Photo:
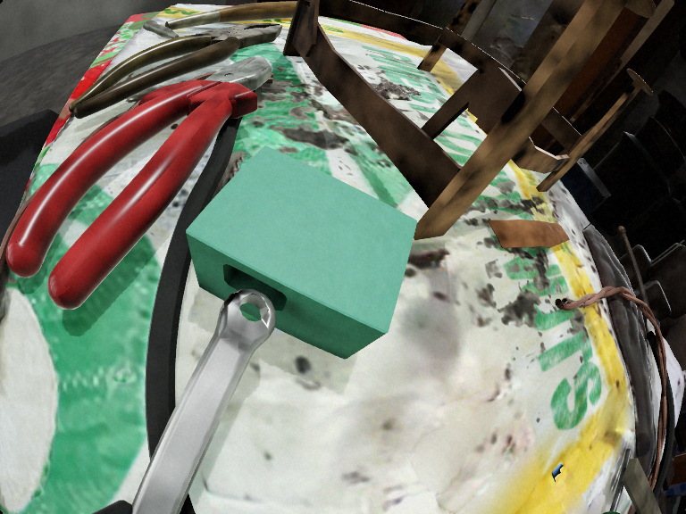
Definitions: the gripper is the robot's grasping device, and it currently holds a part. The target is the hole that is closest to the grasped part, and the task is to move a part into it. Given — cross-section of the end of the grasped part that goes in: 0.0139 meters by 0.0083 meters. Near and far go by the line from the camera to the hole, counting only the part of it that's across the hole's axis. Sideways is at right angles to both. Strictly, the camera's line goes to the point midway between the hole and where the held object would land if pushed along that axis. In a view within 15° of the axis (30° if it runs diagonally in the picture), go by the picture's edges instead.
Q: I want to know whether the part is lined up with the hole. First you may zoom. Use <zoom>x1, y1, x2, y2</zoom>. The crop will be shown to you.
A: <zoom>110, 190, 380, 460</zoom>
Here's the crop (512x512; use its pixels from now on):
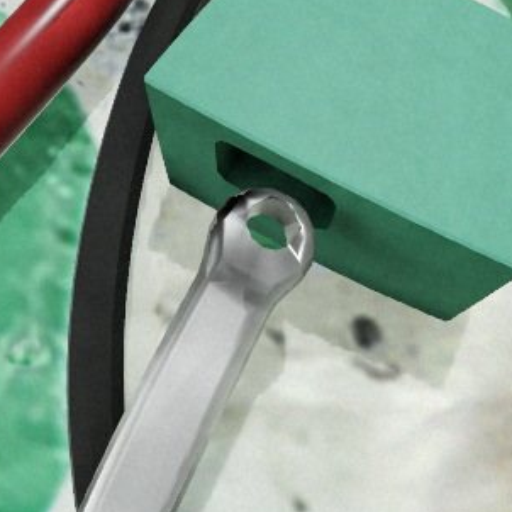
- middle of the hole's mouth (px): [272, 188]
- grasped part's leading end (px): [284, 201]
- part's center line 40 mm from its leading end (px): [145, 470]
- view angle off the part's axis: 69°
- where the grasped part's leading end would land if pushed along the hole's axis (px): [293, 185]
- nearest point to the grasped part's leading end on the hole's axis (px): [264, 202]

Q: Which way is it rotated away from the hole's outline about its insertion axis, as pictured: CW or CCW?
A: CW

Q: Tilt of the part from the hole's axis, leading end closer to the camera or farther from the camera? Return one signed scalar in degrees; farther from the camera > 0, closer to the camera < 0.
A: -1

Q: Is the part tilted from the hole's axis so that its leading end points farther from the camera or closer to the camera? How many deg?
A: closer, 1°

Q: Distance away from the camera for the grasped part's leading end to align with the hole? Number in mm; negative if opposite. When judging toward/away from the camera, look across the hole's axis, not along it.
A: 4

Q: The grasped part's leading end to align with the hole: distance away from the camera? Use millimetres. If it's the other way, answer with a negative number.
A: 4

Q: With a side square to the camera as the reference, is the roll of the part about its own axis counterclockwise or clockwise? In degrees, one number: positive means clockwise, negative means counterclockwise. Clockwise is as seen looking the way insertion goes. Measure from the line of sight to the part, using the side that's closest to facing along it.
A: 2
